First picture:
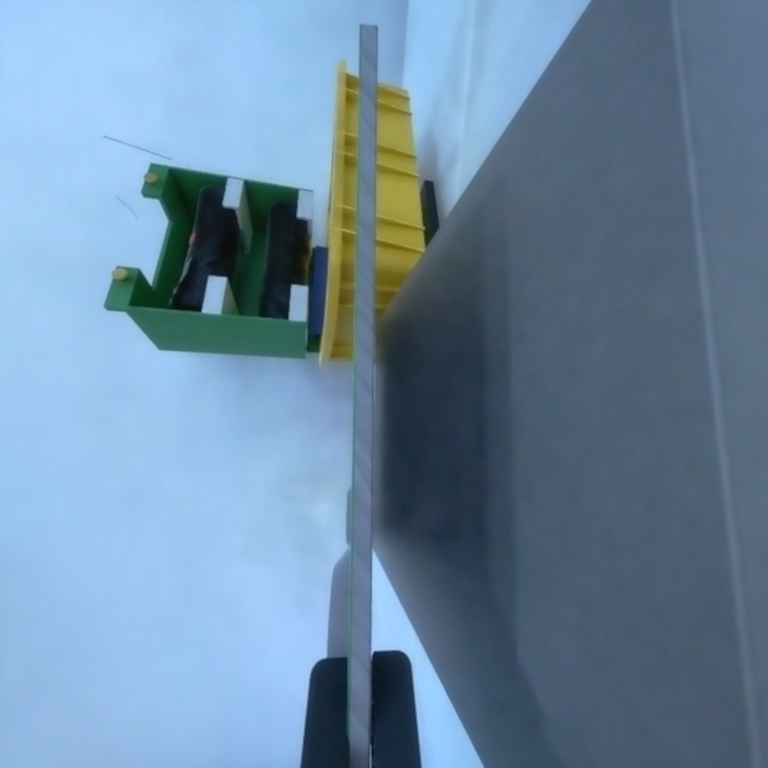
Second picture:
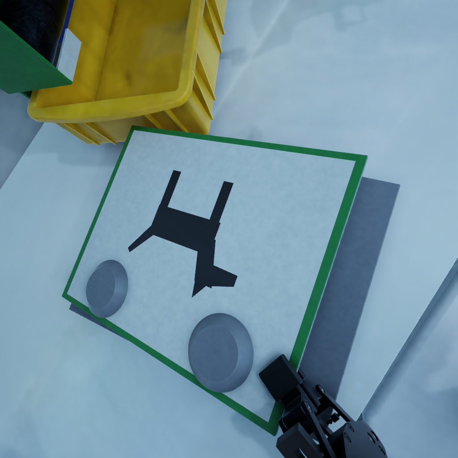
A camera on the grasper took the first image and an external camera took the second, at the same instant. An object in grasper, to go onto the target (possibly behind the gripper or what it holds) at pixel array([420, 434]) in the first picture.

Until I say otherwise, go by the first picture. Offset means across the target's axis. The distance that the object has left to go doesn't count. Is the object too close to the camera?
No.
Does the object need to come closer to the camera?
Yes.
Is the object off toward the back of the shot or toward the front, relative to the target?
Toward the back
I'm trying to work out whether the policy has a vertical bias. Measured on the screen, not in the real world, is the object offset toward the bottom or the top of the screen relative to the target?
Top
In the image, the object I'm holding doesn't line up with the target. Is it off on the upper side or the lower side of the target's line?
upper
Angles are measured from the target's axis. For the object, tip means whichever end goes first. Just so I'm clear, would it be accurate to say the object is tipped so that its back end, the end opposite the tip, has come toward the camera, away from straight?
No
